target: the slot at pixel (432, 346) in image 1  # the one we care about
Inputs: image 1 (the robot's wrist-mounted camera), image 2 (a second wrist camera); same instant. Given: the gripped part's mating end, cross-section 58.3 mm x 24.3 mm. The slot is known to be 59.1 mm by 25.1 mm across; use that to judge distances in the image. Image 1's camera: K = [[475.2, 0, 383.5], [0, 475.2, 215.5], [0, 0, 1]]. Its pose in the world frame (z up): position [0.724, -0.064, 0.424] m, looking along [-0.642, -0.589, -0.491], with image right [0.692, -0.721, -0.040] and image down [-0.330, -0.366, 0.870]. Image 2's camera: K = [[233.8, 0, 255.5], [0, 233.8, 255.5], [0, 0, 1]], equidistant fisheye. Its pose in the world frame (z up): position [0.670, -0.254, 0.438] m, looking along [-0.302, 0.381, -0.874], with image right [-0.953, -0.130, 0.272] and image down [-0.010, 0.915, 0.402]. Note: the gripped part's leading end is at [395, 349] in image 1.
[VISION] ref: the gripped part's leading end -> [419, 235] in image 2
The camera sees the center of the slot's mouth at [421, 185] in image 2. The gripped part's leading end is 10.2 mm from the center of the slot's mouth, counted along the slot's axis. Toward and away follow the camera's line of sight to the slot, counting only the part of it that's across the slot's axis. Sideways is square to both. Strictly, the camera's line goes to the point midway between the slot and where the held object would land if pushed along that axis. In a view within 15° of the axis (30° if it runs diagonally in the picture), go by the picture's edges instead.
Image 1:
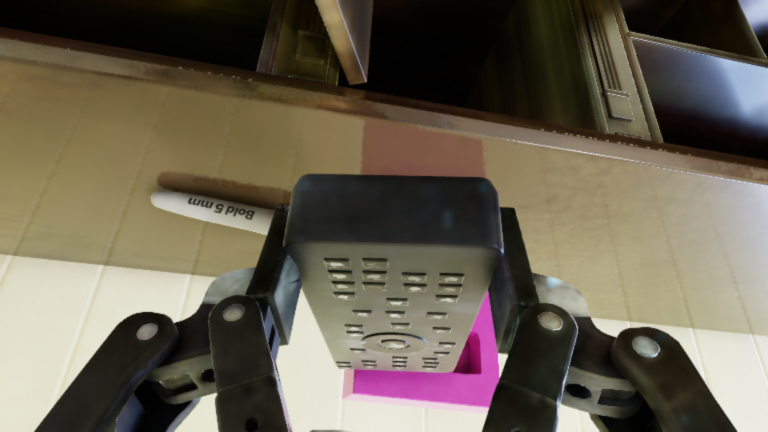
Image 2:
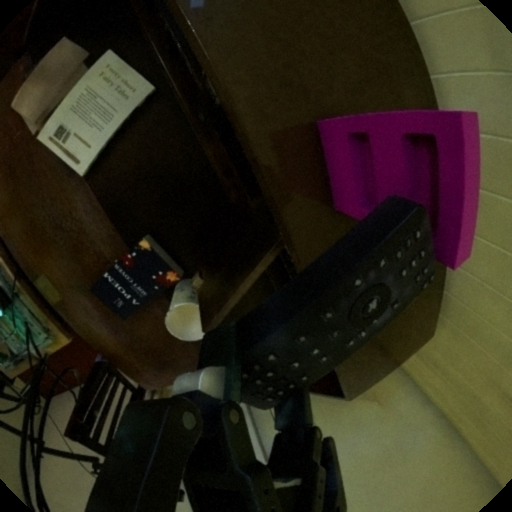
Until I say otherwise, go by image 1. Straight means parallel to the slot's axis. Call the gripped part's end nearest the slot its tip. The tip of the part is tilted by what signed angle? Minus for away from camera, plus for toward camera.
-16°
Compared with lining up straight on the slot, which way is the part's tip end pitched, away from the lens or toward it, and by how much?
Away from the lens, 16°
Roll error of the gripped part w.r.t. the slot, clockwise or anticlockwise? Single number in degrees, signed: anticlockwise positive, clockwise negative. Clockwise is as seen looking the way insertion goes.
0
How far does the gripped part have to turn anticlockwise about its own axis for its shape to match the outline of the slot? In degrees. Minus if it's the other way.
0
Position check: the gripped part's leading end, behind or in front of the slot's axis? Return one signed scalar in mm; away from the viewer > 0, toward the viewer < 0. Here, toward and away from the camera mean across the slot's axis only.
-24.6
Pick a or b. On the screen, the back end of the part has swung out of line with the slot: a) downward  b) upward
b
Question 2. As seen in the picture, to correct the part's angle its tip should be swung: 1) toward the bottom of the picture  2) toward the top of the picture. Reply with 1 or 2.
2
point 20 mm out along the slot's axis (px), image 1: [448, 337]
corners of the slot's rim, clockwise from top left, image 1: [382, 316], [479, 331], [481, 376], [380, 363]
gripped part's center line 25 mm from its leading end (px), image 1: [395, 334]
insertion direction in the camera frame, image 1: [-0.33, 0.45, 0.83]
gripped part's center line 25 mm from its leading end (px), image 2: [391, 264]
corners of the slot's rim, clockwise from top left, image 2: [400, 132], [436, 134], [436, 240], [406, 225]
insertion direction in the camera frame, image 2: [0.92, -0.38, 0.11]
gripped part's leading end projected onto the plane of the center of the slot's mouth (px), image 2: [429, 229]
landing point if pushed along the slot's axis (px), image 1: [388, 353]
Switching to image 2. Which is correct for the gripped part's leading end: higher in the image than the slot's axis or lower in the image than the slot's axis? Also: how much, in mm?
24.4 mm lower
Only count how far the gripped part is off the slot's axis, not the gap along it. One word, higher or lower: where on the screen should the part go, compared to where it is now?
higher
